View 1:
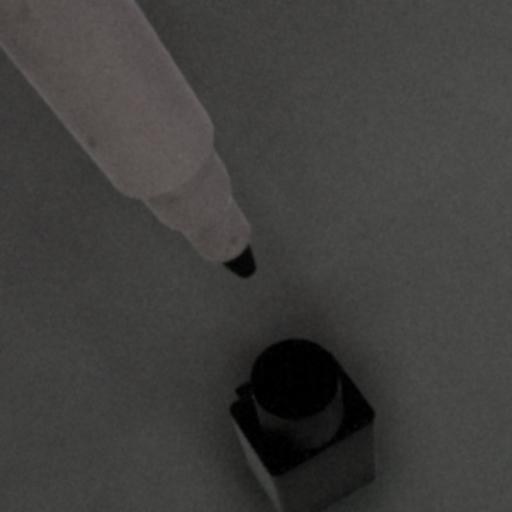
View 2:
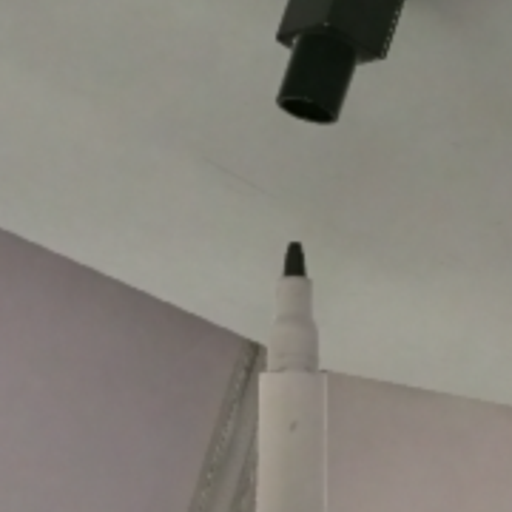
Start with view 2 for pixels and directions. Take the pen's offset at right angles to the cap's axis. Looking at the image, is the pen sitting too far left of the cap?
No

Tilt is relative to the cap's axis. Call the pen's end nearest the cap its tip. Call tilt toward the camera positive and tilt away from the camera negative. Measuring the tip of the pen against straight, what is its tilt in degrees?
-2°

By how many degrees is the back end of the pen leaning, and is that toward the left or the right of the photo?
16°, toward the right.

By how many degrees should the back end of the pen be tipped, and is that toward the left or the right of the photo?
16°, toward the left.

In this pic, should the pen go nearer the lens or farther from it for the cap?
Nearer

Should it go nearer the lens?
Yes
